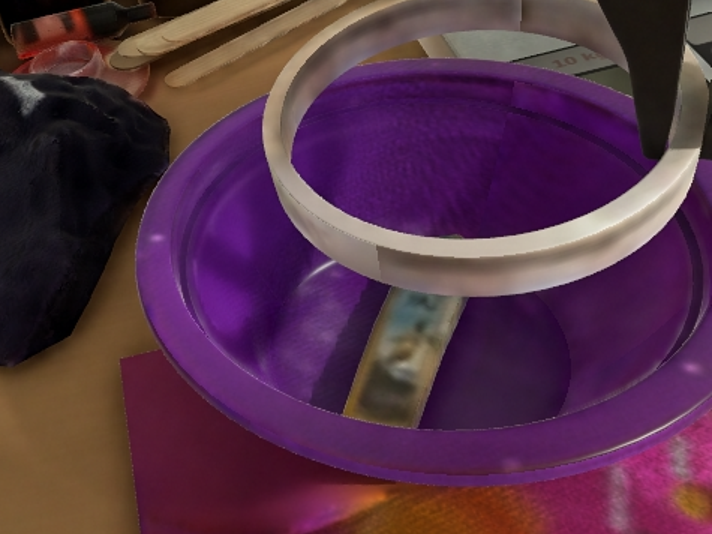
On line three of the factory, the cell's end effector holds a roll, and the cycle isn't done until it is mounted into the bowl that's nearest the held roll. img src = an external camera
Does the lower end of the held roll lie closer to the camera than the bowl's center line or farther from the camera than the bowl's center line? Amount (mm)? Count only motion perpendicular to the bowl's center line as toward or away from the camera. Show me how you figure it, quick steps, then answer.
Leading end at [461, 138], bowl at [413, 210]
Gap along the axis ≈ 25.3 mm
Pushed straight in, it lands at [457, 212]
Its miss has a component of 0.6 px closer to the camera
Scale that way ≈ 2.48 px/mm
Offset = 0.6 / 2.48 = 0.2 mm
=> closer, 0.2 mm
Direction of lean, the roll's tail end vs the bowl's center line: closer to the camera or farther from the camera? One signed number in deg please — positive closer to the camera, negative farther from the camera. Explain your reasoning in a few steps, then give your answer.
Leading end at [461, 138]
10 mm back along its center line: [461, 108]
If it were straight, that would be at [464, 105]
The difference has a component of 3.0 px closer to the camera
At about 2.44 px/mm, that's 3.0 / 2.44 = 1.2 mm
Its tail end leans asin(1.2 / 10) = 7° that way, so its leading end points farther from the camera
=> 7
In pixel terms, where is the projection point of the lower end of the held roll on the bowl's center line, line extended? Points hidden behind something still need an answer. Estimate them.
[414, 137]
